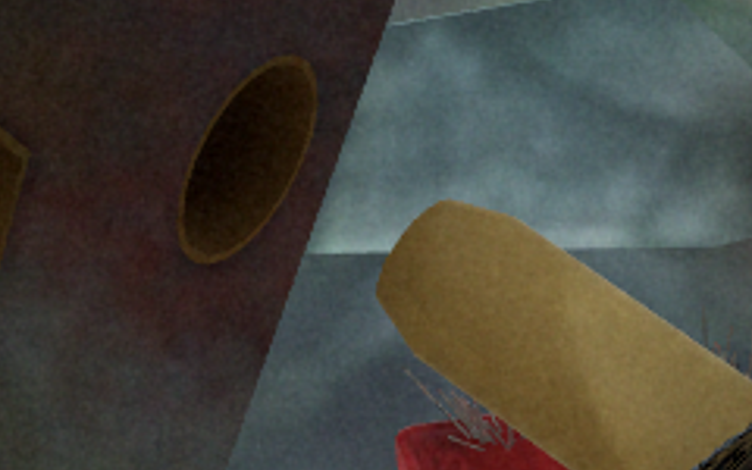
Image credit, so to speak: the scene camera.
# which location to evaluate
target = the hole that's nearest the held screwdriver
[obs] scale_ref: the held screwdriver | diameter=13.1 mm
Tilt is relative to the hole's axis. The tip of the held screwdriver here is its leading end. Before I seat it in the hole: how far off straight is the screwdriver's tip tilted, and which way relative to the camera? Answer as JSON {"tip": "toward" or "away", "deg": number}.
{"tip": "away", "deg": 2}
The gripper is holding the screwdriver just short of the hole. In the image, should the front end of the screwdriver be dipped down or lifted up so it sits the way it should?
down
